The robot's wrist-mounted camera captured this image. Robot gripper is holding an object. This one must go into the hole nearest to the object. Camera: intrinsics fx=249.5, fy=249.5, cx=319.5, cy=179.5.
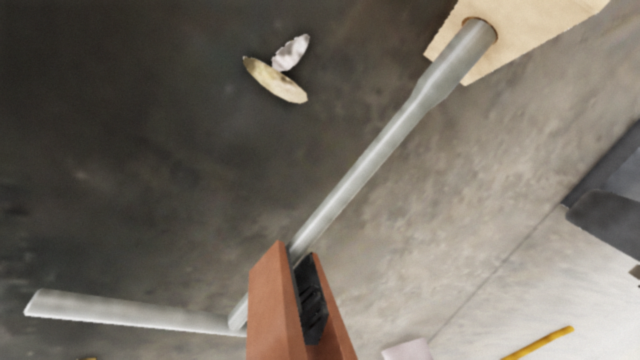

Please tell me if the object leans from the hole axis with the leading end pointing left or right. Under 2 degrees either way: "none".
none
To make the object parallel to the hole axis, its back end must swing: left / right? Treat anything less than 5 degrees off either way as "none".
none
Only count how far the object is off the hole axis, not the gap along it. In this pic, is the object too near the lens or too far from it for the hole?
Too near
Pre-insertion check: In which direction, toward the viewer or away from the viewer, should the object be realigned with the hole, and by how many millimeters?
Away from the viewer, 3.2 mm
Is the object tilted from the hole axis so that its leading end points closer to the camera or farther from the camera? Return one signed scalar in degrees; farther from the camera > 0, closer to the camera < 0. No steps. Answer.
0
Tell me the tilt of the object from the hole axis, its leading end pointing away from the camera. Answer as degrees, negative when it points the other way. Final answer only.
0
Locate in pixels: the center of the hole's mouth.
(478,31)
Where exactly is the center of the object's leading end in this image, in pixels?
(479,32)
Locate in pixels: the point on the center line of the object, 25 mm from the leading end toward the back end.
(436,83)
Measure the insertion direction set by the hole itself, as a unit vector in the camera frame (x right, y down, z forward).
[0.60, -0.77, -0.22]
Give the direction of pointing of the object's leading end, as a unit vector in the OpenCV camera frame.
[0.61, -0.76, -0.23]
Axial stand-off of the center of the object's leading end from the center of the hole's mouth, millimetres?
1.6 mm
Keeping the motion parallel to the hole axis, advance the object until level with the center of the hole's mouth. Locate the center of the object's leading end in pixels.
(482,28)
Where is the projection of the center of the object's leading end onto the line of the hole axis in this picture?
(476,34)
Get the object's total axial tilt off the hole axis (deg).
1
